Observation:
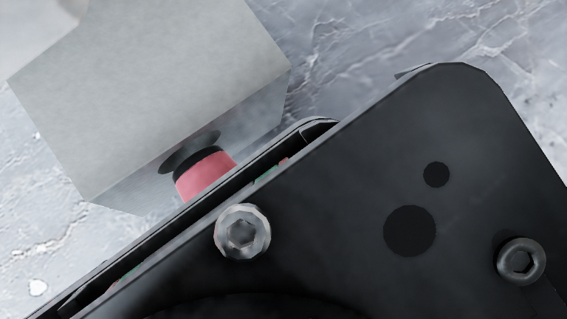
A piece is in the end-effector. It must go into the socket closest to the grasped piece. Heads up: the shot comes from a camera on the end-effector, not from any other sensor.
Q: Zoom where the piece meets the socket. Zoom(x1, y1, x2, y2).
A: zoom(130, 100, 240, 210)
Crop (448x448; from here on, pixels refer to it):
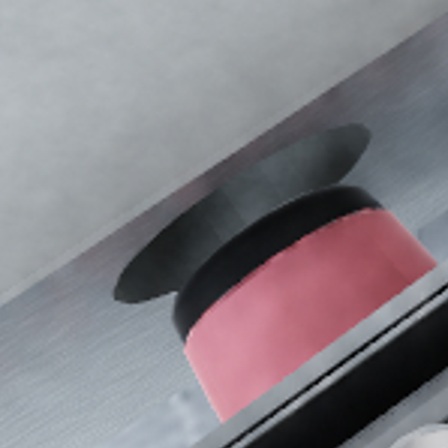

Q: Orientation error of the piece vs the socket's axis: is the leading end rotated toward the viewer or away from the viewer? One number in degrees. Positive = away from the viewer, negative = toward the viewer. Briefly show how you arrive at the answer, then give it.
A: If it were straight, the piece would be seen about 77° from end-on
It's seen about 77° from end-on
Its tail end leans 77 - 77 = 0°
So: 0

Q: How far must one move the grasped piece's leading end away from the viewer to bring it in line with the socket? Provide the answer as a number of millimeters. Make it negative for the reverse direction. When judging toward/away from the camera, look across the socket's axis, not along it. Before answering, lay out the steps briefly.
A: Leading end at (256, 236), socket at (245, 215)
Gap along the axis ≈ 2.5 mm
Pushed straight in, it lands at (239, 211)
Its miss has a component of 6.1 px toward the viewer
Scale that way ≈ 2.97 px/mm
Offset = 6.1 / 2.97 = 2.1 mm
So: 2.1

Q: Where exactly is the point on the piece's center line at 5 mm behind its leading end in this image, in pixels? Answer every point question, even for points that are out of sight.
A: (292, 287)

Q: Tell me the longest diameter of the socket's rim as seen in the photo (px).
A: 307 px

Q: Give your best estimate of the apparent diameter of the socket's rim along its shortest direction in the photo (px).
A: 71 px

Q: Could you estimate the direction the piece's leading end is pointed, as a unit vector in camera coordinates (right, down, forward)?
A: [-0.59, -0.80, 0.12]

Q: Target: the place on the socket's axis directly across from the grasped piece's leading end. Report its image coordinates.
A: (262, 240)
